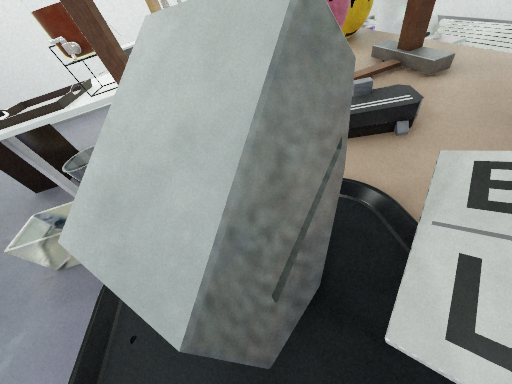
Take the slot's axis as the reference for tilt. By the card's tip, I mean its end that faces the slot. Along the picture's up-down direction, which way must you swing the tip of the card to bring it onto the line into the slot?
Upward
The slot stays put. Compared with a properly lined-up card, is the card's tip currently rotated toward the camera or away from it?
The tip is rotated 15° away from the camera.
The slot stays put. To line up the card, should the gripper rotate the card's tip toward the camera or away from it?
Rotate the tip 15° toward the camera.
